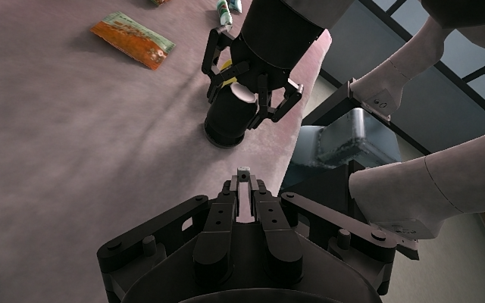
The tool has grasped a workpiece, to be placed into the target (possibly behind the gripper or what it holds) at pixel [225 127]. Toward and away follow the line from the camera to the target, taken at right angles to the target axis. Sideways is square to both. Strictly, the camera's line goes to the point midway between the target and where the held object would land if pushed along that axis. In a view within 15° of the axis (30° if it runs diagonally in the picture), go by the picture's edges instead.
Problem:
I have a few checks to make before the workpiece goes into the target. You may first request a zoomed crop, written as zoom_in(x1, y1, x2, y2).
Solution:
zoom_in(170, 70, 270, 170)
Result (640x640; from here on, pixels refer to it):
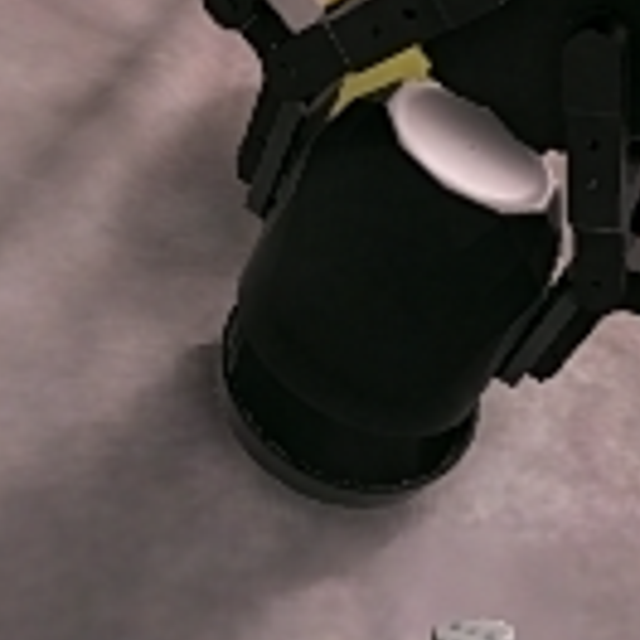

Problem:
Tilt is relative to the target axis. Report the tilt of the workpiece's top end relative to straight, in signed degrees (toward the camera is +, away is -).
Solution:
-9°

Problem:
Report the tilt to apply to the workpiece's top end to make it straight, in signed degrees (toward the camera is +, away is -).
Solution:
+9°

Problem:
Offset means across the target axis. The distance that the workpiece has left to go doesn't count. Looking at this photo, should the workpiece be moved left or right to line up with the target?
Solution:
It should be moved right.

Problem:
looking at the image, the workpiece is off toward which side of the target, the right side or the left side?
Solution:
the left side

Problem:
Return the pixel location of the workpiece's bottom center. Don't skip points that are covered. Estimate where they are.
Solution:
(365, 332)

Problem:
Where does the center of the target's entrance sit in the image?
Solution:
(356, 372)

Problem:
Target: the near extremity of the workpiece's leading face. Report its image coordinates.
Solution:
(319, 413)

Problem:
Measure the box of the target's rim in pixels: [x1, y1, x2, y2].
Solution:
[229, 268, 472, 483]

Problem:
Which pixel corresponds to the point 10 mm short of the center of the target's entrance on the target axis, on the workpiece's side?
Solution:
(367, 354)

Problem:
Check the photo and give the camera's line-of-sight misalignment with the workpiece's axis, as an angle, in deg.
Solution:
50

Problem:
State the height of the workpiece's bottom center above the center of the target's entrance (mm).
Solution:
22

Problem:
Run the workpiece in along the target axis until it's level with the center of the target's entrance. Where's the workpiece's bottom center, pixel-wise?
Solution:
(342, 374)

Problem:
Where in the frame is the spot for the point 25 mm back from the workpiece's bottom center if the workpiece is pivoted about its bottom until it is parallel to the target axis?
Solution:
(394, 277)
